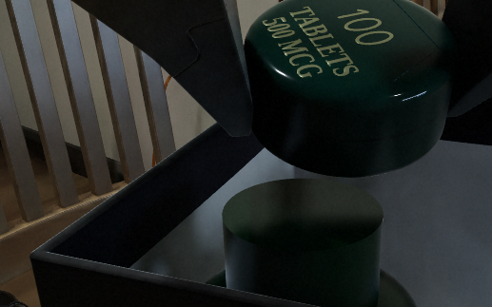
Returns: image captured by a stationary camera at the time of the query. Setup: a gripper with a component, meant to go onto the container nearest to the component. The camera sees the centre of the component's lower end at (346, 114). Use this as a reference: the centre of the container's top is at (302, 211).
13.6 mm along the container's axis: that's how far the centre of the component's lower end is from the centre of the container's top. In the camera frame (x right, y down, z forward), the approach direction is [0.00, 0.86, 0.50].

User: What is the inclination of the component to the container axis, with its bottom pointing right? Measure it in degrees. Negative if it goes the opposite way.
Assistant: -1.1
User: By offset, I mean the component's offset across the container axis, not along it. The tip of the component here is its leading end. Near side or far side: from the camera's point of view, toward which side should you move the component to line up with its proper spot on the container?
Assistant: Near side
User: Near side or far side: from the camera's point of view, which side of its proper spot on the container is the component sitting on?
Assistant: Far side
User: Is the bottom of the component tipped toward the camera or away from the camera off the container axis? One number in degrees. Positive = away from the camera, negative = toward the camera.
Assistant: 17.3
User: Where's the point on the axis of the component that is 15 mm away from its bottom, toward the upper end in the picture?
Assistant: (350, 49)
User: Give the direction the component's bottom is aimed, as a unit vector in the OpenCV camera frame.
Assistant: [-0.01, 0.68, 0.74]
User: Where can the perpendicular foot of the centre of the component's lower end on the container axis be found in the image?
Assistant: (302, 145)
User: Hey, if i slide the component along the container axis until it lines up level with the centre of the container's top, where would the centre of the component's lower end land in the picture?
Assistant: (344, 176)
